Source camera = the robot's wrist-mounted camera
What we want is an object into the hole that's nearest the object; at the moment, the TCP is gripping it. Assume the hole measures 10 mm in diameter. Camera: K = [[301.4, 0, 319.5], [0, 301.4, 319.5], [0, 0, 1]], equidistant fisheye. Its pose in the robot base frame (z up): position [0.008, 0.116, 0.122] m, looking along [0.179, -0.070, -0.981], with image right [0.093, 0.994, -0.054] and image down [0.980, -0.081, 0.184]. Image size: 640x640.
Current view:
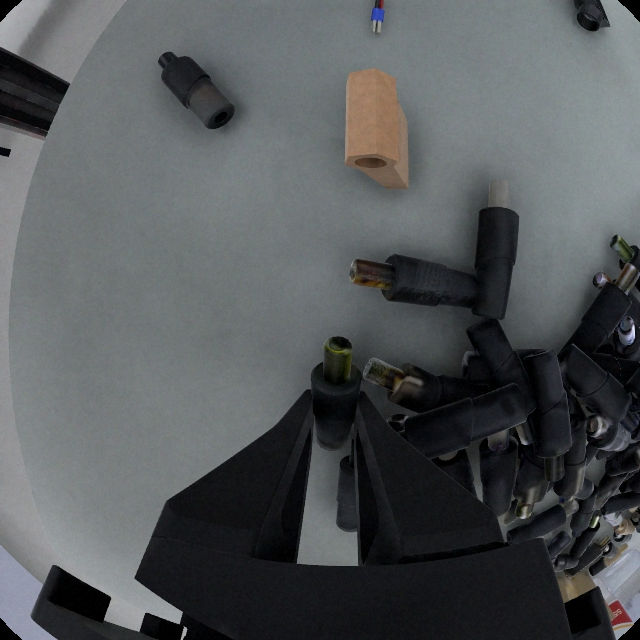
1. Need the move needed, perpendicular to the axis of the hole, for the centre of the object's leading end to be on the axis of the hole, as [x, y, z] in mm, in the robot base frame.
[1.0, 7.7, 1.0]

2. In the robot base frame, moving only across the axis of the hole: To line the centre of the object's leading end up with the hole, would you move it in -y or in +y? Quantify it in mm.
+y, 8 mm

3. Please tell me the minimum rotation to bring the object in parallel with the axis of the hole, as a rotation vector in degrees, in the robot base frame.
[-3, -26, 0]

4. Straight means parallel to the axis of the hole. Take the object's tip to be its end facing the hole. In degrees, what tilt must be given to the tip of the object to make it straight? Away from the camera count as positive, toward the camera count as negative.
+26°

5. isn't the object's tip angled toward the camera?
yes

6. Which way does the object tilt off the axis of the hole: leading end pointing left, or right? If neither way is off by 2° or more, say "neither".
neither
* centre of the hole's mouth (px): [370, 163]
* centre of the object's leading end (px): [338, 344]
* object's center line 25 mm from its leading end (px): [335, 394]
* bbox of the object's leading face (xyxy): [323, 335, 352, 354]
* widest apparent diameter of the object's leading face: 30 px
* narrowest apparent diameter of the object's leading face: 20 px
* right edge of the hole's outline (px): [387, 164]
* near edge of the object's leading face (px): [336, 354]
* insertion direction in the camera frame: [0.04, -0.98, -0.19]
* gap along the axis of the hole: 57 mm
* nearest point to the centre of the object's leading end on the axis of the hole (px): [363, 346]
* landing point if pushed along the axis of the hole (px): [345, 162]
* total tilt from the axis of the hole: 26°
